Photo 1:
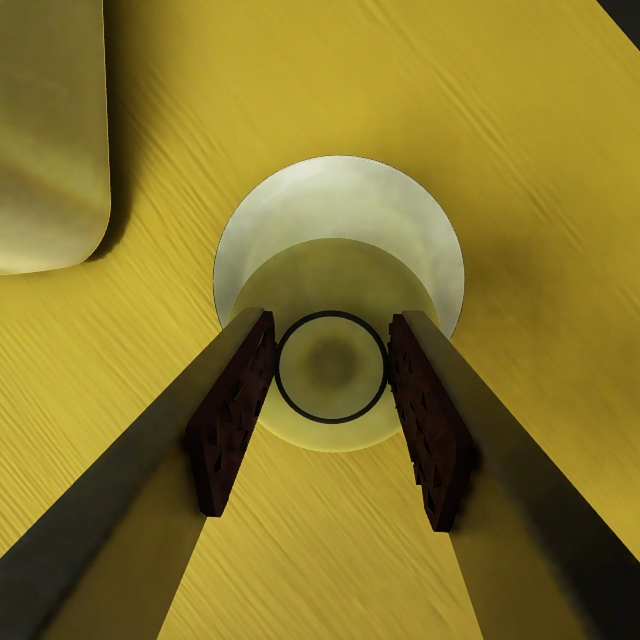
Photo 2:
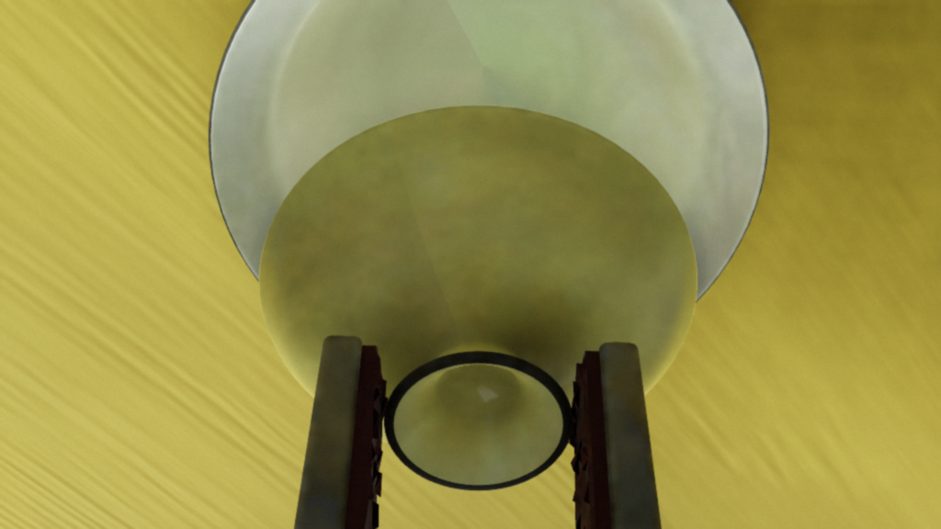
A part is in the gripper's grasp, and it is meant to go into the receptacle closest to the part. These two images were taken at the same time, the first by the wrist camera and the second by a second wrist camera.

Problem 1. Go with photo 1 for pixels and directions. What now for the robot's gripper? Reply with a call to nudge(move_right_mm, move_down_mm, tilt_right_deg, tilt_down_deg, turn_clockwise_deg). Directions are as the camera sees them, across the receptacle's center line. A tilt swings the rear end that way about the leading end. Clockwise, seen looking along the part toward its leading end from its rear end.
nudge(1.9, -23.3, 1, -4, 0)
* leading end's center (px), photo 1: [331, 347]
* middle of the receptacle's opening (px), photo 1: [336, 281]
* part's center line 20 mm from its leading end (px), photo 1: [331, 358]
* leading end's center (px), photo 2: [477, 299]
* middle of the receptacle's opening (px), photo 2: [489, 171]
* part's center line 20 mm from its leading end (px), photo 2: [478, 376]
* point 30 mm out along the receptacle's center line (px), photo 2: [495, 269]
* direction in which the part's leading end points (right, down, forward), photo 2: [0.00, -0.58, 0.82]
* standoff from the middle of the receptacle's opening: 2.4 mm
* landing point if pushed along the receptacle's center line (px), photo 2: [477, 291]
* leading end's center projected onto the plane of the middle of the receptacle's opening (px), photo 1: [331, 346]
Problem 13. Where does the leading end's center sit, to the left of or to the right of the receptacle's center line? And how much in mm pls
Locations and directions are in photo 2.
2.9 mm left
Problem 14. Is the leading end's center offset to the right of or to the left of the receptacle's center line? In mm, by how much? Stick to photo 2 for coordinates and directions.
2.9 mm left
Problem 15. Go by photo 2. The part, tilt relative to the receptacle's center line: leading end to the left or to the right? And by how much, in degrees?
1° right
